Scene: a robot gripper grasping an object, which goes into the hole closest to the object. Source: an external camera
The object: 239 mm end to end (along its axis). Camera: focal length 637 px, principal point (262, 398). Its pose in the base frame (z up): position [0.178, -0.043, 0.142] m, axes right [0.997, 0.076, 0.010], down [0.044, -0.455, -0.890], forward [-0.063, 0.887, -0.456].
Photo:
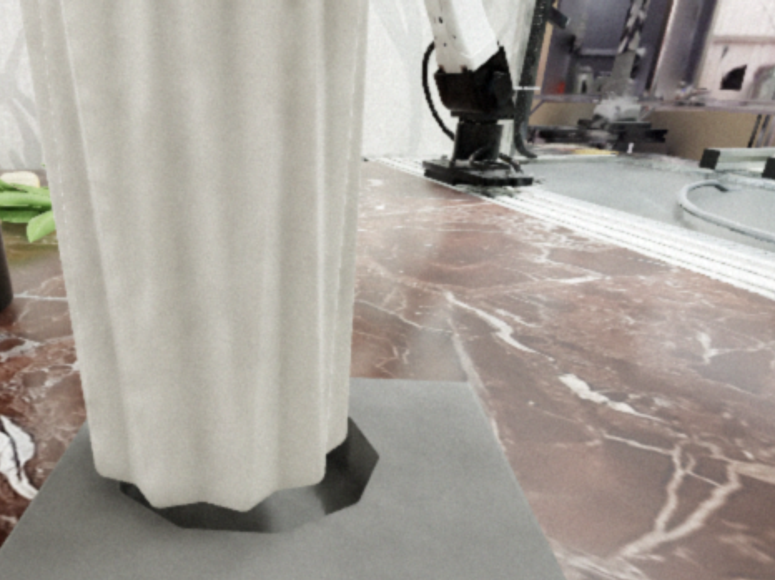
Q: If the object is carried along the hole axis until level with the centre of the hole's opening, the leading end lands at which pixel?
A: (219, 451)

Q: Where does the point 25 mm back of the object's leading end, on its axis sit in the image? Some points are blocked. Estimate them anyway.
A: (216, 371)

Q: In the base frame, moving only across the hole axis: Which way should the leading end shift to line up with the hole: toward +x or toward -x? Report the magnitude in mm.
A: +x, 8 mm

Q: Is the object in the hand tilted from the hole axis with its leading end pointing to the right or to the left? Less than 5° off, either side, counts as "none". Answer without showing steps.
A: none

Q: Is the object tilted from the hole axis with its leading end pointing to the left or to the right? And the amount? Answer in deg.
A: Right, 1.1°

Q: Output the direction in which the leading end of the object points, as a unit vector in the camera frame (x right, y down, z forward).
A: [0.01, 0.88, 0.47]

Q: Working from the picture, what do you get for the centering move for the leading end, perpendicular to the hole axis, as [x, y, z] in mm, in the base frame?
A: [8.5, 1.8, 0.0]

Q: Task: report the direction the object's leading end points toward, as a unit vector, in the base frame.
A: [0.02, 0.02, -1.00]

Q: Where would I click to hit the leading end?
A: (219, 439)

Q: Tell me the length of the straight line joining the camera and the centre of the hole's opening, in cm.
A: 21.5 cm

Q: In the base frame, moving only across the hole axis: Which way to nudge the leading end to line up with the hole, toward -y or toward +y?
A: +y

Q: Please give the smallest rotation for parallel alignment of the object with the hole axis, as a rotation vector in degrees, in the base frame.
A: [-1, 1, 0]

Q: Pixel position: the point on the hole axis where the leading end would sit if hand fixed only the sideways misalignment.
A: (245, 438)

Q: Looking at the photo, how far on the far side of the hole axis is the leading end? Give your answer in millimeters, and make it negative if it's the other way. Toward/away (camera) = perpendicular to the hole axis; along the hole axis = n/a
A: -1

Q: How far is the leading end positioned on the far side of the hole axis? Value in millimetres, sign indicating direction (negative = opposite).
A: -1

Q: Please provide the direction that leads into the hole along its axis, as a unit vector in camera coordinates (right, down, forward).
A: [-0.01, 0.89, 0.46]

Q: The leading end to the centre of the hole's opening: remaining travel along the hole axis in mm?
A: 5 mm

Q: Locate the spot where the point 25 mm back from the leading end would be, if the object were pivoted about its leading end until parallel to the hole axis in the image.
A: (217, 371)

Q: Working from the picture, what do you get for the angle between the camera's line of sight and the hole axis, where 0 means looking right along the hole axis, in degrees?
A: 58.3°
